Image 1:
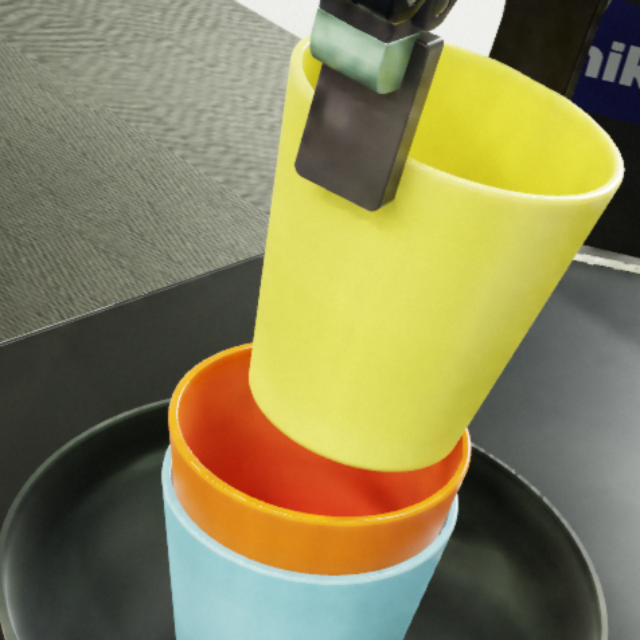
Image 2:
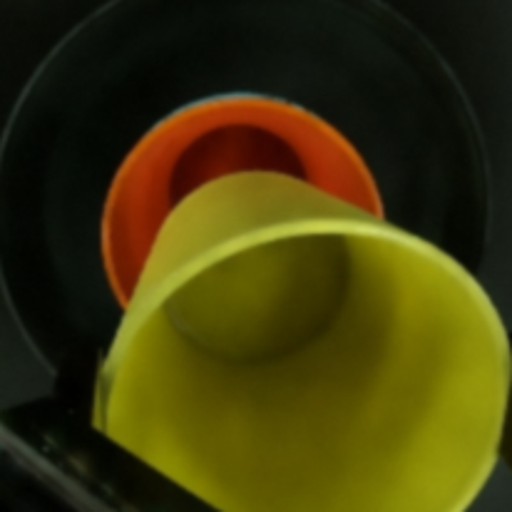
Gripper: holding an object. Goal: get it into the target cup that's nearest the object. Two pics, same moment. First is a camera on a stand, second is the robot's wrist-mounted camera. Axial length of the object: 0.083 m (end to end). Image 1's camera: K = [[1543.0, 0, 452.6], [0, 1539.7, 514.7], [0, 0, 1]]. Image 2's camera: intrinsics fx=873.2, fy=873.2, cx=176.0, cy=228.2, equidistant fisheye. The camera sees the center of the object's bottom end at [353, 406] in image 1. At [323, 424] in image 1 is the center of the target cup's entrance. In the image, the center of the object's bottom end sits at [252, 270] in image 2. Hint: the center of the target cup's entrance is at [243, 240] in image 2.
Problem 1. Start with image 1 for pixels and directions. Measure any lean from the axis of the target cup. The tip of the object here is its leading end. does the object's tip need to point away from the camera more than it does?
yes
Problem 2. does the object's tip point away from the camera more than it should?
no
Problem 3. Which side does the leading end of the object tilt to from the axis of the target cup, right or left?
Left
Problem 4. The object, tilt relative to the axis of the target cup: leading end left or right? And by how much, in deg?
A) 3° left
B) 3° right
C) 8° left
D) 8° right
C
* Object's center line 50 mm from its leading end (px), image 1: [415, 236]
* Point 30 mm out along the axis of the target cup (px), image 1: [340, 325]
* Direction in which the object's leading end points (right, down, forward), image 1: [-0.33, 0.76, 0.57]
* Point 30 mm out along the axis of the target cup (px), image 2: [246, 267]
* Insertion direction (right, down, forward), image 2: [0.05, -0.20, 0.98]
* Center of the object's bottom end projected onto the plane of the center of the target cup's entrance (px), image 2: [252, 263]
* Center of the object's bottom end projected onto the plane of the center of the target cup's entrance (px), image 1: [349, 430]
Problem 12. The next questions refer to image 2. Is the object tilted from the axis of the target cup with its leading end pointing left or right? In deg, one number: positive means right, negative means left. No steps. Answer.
-6
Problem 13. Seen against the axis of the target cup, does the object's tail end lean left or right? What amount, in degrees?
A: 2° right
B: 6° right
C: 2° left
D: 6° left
B
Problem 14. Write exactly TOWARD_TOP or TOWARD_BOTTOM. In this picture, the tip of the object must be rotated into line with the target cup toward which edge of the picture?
TOWARD_BOTTOM
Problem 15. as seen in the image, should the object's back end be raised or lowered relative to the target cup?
it should be raised.
